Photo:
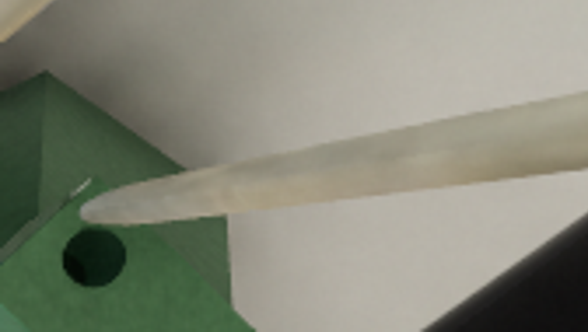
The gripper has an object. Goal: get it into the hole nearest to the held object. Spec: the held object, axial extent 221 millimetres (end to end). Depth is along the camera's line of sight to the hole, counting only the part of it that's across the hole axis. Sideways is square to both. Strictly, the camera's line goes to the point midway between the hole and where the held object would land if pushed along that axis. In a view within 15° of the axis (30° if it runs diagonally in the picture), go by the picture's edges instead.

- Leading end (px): [88, 211]
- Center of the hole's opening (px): [94, 257]
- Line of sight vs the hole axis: 16°
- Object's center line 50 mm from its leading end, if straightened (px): [220, 129]
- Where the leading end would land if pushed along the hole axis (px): [88, 212]
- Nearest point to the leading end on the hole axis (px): [94, 257]
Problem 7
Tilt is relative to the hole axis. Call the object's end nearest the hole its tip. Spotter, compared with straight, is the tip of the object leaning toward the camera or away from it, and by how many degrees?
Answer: Away from the camera, 3°
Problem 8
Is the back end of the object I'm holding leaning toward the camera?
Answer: Yes.
